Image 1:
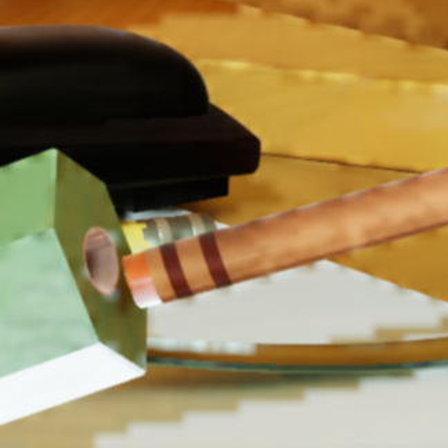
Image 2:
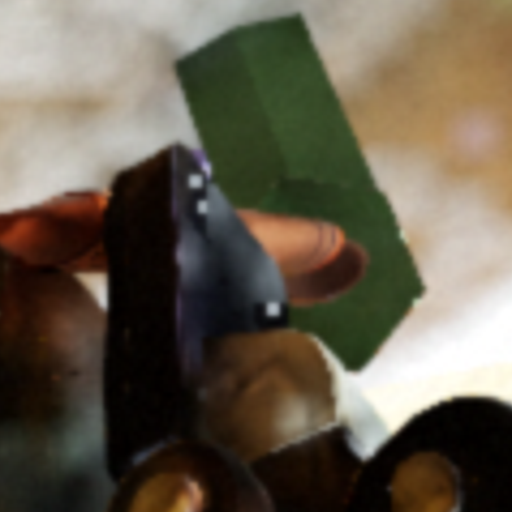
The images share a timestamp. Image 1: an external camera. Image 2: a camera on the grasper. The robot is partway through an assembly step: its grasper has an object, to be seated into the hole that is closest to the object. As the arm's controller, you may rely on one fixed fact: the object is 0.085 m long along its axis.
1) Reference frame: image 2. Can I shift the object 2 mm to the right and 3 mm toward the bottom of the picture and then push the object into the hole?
No. Swing the object's back end 16 degrees to the right, pivoting on its leading end. Then make that move, and guide it straight in.
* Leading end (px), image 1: [128, 283]
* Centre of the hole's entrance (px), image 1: [101, 260]
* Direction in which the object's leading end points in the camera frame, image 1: [-0.96, 0.26, -0.01]
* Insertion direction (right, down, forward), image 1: [-0.91, 0.33, 0.25]
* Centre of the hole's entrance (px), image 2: [320, 272]
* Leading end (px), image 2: [307, 248]
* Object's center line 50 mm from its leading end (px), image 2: [163, 238]
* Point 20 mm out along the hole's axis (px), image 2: [313, 274]
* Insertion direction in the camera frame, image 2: [0.17, 0.22, 0.96]
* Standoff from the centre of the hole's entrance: 2 mm
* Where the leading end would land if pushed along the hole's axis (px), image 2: [308, 248]
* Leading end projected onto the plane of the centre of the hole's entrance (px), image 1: [113, 288]
